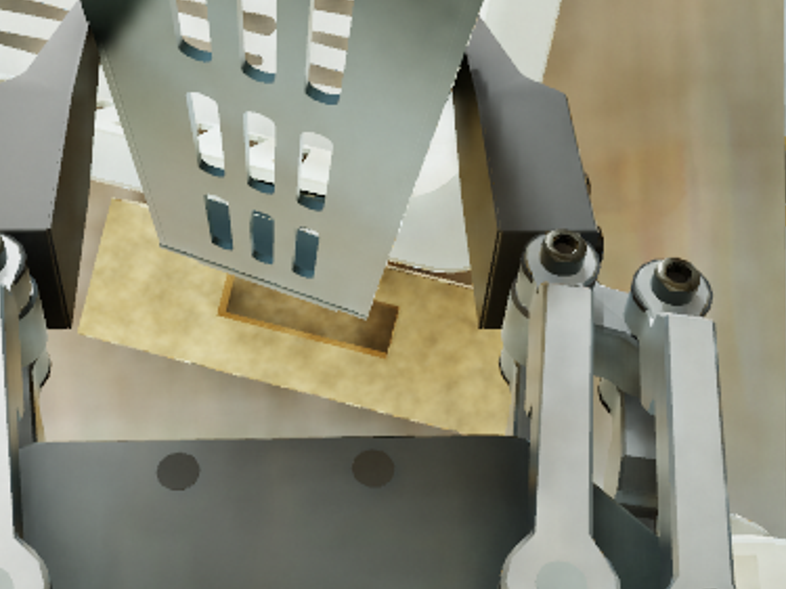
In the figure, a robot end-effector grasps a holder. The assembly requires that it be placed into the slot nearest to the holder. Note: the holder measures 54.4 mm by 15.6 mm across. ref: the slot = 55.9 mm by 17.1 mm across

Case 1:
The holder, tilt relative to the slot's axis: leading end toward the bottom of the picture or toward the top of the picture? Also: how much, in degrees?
Down, 15 deg
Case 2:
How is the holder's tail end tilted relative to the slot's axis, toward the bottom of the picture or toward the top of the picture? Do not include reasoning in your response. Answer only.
Up
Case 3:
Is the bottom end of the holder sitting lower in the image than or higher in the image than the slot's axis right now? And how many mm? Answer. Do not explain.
Higher, 14.1 mm
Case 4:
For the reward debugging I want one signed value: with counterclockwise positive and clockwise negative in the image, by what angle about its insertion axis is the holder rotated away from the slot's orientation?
-5°
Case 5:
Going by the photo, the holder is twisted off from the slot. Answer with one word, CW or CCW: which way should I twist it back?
CCW
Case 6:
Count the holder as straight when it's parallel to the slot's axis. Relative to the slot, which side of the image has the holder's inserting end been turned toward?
Left
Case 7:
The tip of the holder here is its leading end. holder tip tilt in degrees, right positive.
-6
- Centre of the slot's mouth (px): (308, 311)
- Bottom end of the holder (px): (273, 271)
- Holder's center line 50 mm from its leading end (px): (273, 220)
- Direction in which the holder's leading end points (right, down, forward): [-0.05, 0.29, 0.96]
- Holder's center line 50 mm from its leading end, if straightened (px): (251, 276)
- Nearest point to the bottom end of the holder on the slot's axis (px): (289, 325)
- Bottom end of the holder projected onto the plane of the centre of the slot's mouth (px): (294, 266)
